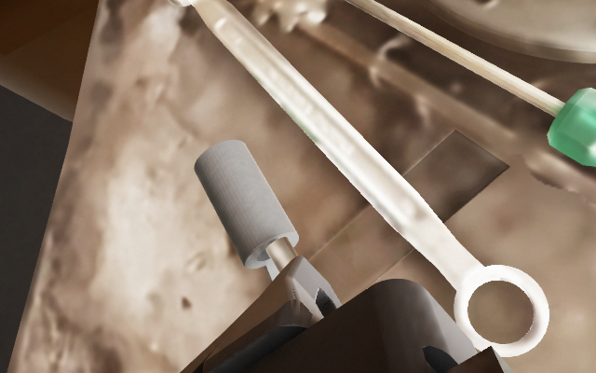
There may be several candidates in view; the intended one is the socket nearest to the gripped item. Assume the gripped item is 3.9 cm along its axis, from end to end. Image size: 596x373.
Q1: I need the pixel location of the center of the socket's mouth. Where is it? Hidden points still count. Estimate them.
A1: [272, 251]
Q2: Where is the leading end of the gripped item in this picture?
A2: [276, 243]
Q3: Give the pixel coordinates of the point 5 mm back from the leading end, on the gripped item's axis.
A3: [284, 257]
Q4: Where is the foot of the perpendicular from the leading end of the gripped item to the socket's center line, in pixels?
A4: [275, 258]
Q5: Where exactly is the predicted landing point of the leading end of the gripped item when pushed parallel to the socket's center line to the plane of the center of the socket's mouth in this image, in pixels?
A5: [272, 236]
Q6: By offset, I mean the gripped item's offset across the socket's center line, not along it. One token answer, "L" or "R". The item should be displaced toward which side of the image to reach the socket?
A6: L
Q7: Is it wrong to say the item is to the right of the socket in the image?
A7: No
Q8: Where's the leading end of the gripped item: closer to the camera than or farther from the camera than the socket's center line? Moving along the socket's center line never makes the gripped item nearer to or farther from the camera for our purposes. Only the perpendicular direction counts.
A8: Closer
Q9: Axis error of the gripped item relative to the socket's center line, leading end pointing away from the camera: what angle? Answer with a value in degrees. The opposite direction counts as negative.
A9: -3.6
